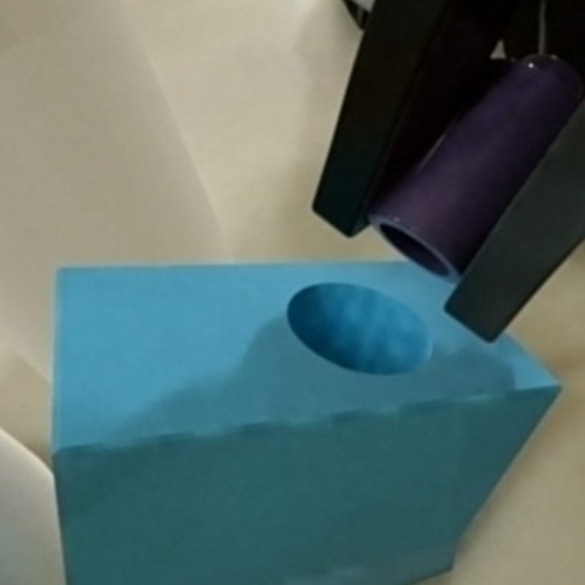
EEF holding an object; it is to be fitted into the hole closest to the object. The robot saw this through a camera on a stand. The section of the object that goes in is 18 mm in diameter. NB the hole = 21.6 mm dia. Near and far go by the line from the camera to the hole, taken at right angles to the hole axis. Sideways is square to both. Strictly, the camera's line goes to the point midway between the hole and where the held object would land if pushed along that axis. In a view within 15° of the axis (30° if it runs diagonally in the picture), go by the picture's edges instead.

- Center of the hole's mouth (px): [359, 323]
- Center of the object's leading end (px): [413, 250]
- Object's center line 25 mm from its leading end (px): [534, 98]
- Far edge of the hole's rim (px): [372, 289]
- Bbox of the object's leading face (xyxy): [366, 212, 464, 286]
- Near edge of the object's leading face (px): [433, 246]
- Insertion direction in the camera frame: [-0.16, 0.81, 0.57]
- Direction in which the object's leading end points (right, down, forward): [-0.62, 0.78, 0.04]
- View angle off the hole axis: 56°
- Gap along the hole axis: 13.2 mm
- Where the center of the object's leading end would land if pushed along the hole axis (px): [384, 328]

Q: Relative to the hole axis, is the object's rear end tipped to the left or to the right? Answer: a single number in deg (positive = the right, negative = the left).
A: 19

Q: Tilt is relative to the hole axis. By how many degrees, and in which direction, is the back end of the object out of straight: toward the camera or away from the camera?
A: 37°, away from the camera
